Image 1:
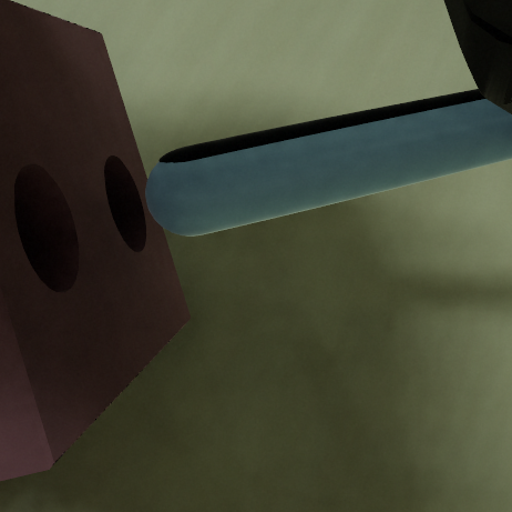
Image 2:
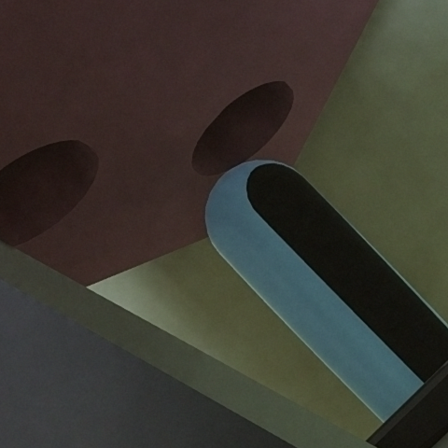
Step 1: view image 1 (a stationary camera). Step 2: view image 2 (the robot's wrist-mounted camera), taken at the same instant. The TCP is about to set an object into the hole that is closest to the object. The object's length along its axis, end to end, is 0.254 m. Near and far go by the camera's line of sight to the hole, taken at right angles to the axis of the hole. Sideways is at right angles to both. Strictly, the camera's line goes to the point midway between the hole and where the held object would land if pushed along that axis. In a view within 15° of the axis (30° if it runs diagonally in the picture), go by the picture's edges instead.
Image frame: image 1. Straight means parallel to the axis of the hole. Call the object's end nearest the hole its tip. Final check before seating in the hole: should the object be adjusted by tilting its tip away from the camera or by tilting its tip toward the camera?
It should be adjusted by tilting its tip 6° away from the camera.
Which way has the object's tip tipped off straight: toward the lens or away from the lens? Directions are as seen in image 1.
Toward the lens, by 6°.
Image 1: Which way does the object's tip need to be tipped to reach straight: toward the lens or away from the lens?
Away from the lens, by 6°.
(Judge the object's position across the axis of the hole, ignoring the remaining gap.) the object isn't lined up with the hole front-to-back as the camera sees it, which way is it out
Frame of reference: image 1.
forward, toward the camera
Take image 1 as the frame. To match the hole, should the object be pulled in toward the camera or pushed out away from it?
Pushed out
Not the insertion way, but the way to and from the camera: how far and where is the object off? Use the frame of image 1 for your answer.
8 mm too close to the camera
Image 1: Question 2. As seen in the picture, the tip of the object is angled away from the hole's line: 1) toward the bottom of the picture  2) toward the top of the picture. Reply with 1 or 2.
2
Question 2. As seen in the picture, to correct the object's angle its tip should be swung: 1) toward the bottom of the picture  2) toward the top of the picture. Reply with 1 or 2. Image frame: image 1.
1
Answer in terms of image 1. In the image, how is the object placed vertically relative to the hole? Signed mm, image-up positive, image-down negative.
-1 mm
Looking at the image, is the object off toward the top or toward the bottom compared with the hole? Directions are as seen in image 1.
It's off toward the bottom of the image.
